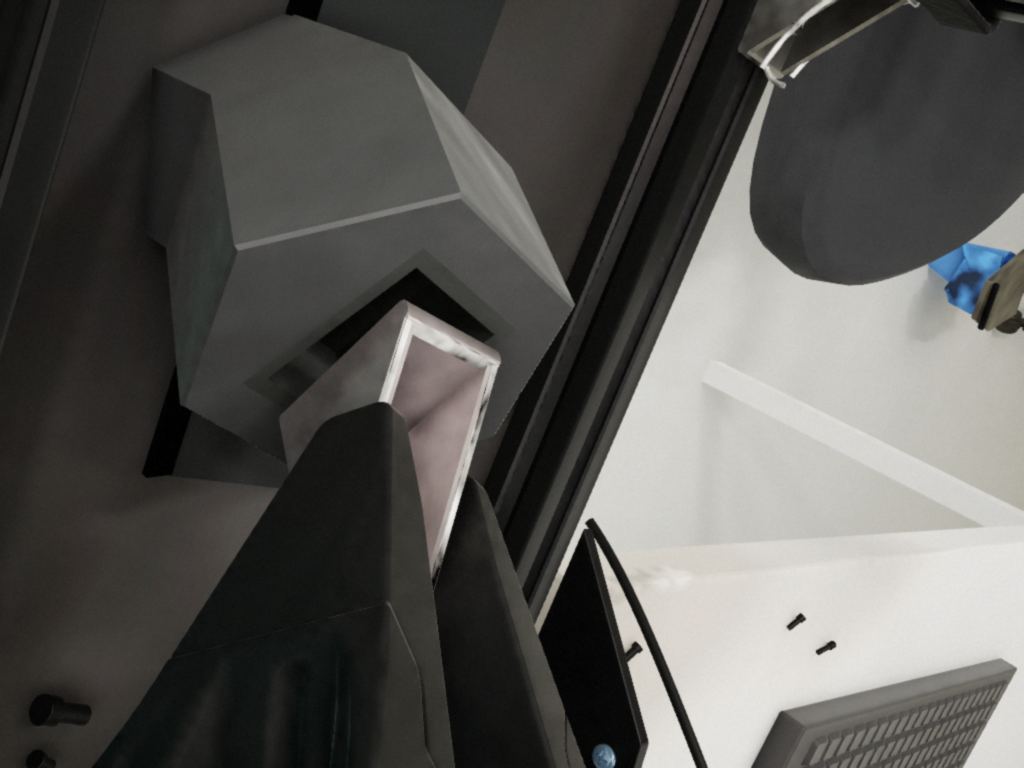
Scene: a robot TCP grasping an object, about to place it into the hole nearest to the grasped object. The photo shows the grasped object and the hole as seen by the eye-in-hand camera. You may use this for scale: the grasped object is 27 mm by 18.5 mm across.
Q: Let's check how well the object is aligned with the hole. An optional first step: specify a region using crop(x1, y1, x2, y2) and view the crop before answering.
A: crop(160, 170, 610, 620)
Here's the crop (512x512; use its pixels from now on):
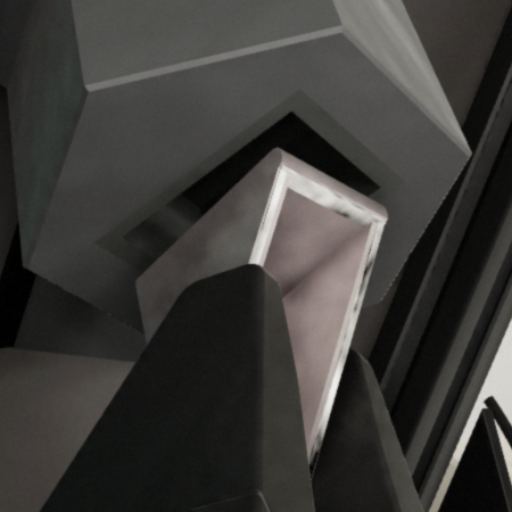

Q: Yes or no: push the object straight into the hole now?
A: No. Twist the object 9° clockwise, as seen from its rear end. Then guide it straight in.

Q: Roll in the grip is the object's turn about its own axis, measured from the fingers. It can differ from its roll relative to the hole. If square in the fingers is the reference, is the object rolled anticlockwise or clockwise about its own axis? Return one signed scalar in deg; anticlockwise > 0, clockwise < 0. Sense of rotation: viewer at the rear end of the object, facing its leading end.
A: 15

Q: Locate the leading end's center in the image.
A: [260, 241]

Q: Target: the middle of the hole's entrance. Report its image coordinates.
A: [253, 211]

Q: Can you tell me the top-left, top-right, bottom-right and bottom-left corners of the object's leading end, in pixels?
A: [134, 281], [278, 143], [383, 202], [244, 325]

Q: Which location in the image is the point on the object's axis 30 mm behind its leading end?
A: [315, 435]

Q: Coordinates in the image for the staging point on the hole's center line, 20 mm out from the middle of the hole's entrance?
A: [285, 330]

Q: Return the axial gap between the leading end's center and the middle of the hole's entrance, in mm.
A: 5 mm

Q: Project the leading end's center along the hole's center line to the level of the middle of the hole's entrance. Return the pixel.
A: [252, 212]
